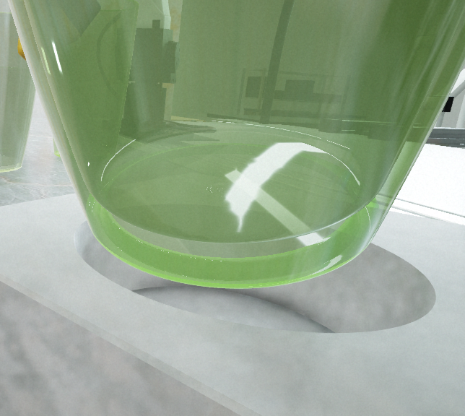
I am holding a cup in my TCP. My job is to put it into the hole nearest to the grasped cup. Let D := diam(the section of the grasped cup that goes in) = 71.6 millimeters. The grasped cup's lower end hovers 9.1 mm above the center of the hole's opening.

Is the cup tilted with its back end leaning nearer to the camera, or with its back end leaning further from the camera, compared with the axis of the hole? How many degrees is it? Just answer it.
nearer, 17 degrees
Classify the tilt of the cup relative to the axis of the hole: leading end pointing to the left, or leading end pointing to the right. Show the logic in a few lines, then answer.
Leading end at (220, 203)
30 mm back along its center line: (223, 70)
If it were straight, that would be at (239, 65)
The difference has a component of 14.4 px to the left
At about 5.11 px/mm, that's 14.4 / 5.11 = 2.8 mm
Its back end leans asin(2.8 / 30) = 5° that way, so its leading end points to the right
Answer: right
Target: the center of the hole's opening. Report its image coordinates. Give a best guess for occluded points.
(236, 246)
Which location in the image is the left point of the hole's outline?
(83, 222)
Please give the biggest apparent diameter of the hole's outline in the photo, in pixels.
367 px
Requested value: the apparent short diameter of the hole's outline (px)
113 px
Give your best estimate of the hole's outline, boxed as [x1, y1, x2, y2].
[73, 204, 434, 332]
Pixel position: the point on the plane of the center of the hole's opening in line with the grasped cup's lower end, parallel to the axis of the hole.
(215, 241)
